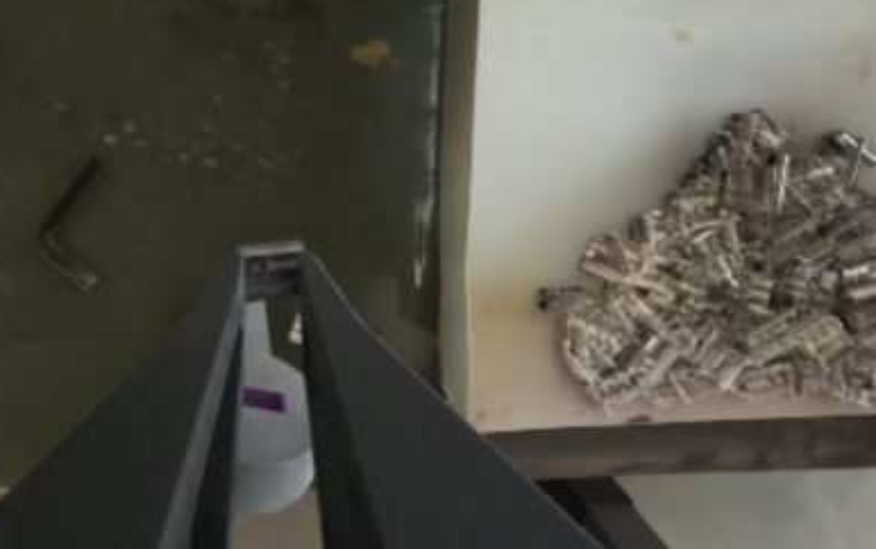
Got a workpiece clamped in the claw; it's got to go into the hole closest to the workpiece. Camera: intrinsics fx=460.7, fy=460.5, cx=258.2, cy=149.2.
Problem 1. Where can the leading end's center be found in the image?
(271, 296)

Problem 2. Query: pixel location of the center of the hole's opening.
(248, 396)

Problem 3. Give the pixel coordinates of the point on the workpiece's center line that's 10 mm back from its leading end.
(270, 258)

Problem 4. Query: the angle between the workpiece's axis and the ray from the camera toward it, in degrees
60

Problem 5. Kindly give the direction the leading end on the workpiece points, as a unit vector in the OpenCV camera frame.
[0.04, 0.98, 0.22]

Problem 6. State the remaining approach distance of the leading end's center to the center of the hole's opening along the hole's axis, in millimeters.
28 mm

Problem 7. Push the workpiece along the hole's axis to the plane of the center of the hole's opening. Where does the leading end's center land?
(248, 397)

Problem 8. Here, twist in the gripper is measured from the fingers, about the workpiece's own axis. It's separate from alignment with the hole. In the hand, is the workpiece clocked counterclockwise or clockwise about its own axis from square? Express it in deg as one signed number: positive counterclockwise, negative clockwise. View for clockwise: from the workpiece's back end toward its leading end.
11

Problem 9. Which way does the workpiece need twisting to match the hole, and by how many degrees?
Clockwise, 10°

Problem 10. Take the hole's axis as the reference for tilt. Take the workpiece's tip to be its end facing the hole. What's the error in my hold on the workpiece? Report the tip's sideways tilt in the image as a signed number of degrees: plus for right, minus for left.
13°
